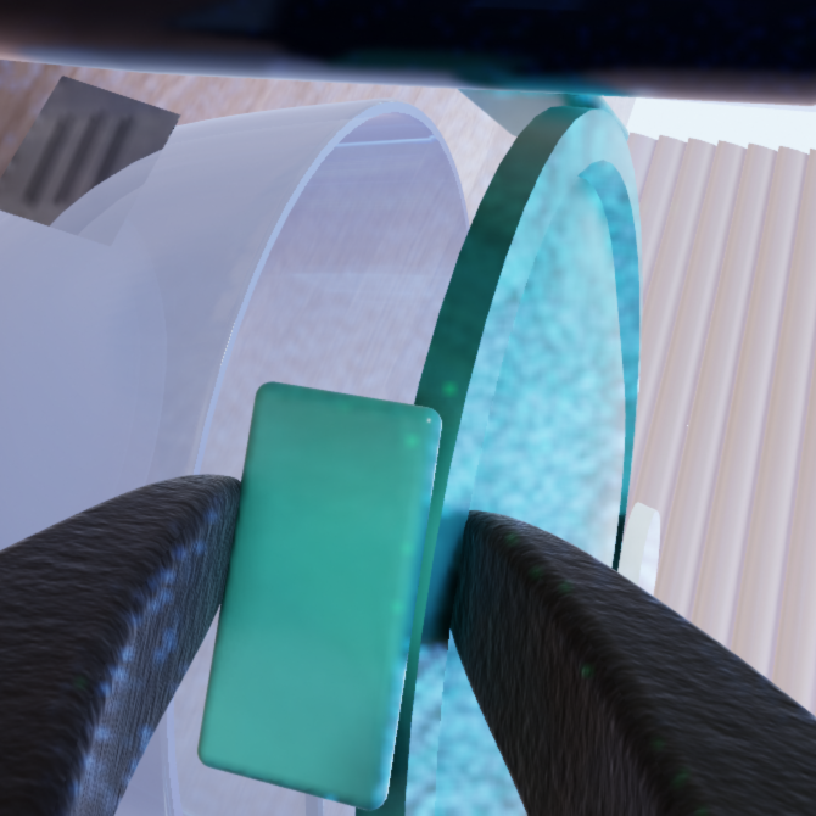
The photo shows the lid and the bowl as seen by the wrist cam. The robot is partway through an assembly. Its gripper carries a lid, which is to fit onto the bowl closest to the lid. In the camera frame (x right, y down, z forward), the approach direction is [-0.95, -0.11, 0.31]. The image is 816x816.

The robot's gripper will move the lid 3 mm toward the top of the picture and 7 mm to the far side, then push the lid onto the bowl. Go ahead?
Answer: Yes. It's already straight, so go ahead.
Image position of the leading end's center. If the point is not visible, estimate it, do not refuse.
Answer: (416, 522)
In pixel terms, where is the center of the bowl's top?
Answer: (362, 493)
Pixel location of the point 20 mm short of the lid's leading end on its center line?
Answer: (532, 545)
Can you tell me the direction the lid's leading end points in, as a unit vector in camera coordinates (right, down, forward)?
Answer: [-0.94, -0.11, 0.32]
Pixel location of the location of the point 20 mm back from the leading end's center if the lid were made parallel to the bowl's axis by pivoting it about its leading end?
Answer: (533, 545)
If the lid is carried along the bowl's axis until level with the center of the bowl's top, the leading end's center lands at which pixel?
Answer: (347, 509)
